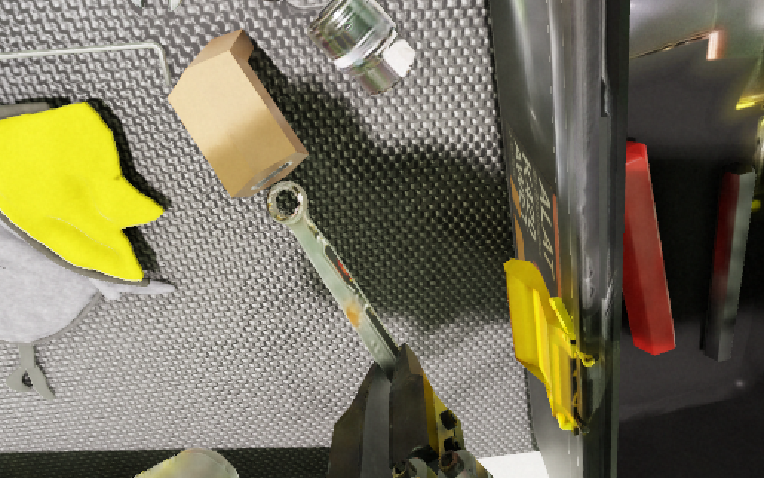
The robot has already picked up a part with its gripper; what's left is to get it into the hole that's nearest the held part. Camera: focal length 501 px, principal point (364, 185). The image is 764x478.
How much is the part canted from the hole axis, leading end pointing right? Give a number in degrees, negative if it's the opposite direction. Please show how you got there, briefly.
Leading end at (275, 185)
50 mm back along its center line: (346, 298)
If it were straight, that would be at (349, 296)
The difference has a component of 3.1 px left
At about 2.75 px/mm, that's 3.1 / 2.75 = 1.1 mm
Its rear end leans asin(1.1 / 50) = 1° that way, so its leading end points right
Answer: 1
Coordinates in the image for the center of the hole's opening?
(271, 175)
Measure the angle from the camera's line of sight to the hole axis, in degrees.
78°
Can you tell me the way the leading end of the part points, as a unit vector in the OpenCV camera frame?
[-0.54, -0.83, 0.12]
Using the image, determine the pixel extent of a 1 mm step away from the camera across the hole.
0.6
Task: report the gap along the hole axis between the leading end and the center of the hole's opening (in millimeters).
3.4 mm
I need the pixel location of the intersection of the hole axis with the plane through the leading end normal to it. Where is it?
(276, 183)
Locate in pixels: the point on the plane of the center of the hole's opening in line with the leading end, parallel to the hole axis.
(270, 177)
